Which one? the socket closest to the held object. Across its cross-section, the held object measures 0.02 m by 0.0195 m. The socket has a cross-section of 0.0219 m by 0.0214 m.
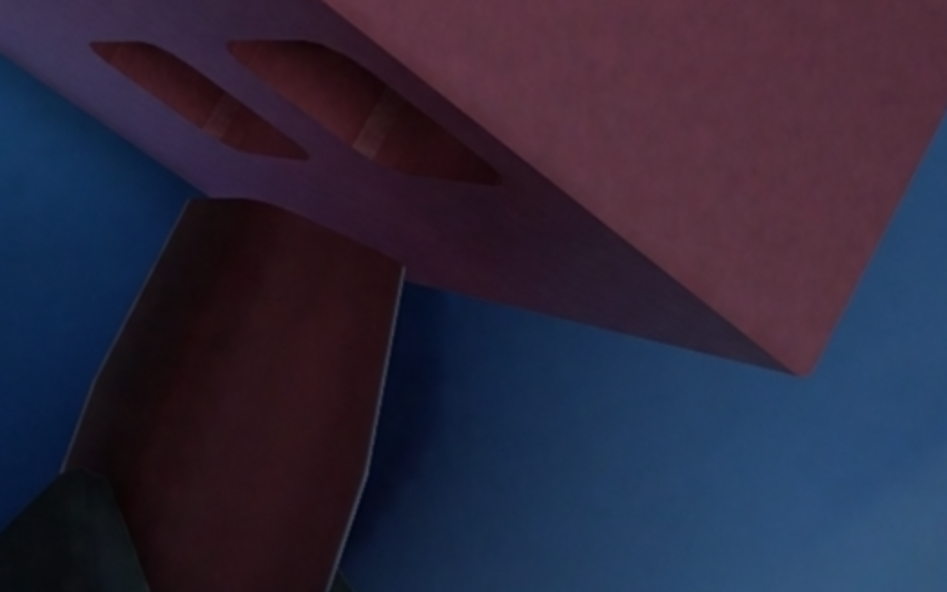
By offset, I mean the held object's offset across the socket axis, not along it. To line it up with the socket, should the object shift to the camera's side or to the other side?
the camera's side
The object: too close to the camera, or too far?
Too far
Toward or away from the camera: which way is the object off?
Away from the camera
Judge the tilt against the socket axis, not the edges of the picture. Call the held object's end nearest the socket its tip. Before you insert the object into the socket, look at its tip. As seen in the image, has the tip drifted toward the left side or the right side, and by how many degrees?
The left side, 11 degrees
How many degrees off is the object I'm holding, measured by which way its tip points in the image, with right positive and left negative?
-11°
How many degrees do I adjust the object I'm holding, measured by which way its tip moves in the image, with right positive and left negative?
11°
